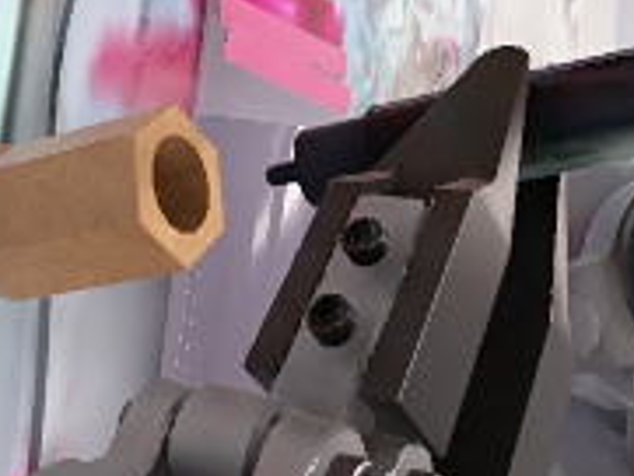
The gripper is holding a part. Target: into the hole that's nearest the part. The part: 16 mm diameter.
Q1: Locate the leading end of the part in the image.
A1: (266, 177)

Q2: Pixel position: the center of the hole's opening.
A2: (181, 183)

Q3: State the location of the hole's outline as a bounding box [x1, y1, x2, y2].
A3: [151, 134, 209, 233]

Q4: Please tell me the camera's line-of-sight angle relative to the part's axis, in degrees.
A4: 61.6°

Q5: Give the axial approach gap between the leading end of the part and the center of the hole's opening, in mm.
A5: 23.4 mm

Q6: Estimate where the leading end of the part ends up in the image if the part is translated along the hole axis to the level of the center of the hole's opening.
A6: (151, 203)

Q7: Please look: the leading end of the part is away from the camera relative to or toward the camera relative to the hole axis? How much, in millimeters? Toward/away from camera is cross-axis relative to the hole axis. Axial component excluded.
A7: Toward, 10.7 mm

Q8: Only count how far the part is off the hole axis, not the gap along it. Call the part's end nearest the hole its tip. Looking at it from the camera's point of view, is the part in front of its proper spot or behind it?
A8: front

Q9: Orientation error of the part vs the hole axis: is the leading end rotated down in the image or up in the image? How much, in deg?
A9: Up, 1.0°
